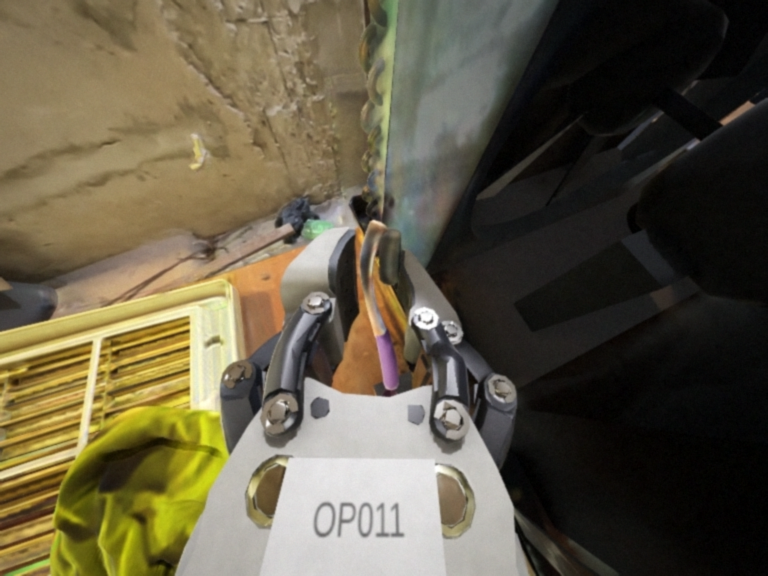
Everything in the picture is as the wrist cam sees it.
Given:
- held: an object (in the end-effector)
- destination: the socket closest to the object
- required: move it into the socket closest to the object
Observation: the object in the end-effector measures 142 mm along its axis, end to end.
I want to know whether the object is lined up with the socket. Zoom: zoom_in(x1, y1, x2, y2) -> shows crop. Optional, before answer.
zoom_in(350, 340, 450, 440)
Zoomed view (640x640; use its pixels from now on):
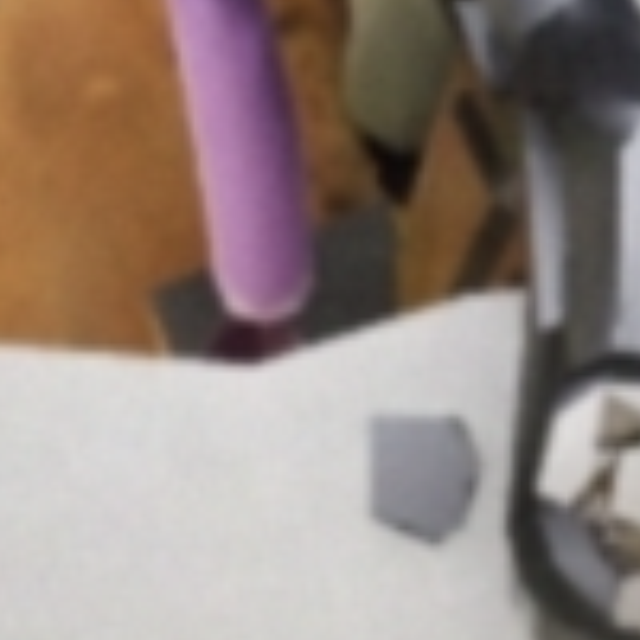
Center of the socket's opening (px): (255, 361)
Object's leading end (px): (265, 277)
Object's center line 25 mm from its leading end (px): (252, 163)
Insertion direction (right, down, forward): [0.08, 0.78, 0.62]
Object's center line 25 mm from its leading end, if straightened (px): (253, 167)

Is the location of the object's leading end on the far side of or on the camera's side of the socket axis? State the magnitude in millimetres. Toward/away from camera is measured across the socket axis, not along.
4 mm to the far side

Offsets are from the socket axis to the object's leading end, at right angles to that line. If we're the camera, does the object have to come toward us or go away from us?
toward us

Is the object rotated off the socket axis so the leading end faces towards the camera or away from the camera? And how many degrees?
1° towards
